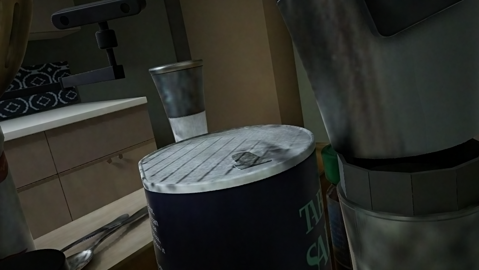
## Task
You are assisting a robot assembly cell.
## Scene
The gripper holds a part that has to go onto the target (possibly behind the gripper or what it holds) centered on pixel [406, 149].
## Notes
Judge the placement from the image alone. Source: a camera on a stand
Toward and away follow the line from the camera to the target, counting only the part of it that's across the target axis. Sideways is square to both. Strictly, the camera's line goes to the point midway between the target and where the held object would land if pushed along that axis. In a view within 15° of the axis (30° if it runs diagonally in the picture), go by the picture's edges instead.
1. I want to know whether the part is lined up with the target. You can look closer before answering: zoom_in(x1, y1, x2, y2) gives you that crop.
zoom_in(269, 0, 479, 210)
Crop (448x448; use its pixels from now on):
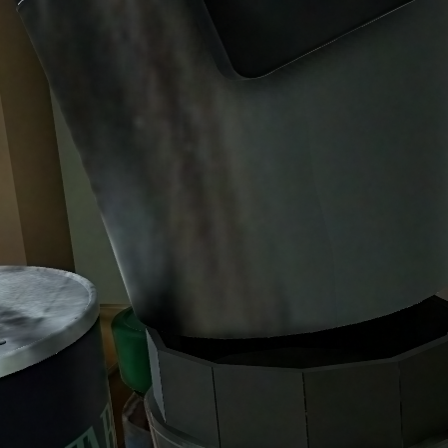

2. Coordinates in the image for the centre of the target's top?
(292, 318)

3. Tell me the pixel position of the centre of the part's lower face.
(282, 283)

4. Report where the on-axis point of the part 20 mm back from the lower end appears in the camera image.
(260, 163)

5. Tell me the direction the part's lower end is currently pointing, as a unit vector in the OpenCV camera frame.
[0.26, 0.94, 0.21]

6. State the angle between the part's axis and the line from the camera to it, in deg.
73°

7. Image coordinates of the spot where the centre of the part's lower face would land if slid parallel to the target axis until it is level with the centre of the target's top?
(283, 303)

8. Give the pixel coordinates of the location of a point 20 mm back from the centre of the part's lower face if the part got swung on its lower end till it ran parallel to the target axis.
(272, 160)

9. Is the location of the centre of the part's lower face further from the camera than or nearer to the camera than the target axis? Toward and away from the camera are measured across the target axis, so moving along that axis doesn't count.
further

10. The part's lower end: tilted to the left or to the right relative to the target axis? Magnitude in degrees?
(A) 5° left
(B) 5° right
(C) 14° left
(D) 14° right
B
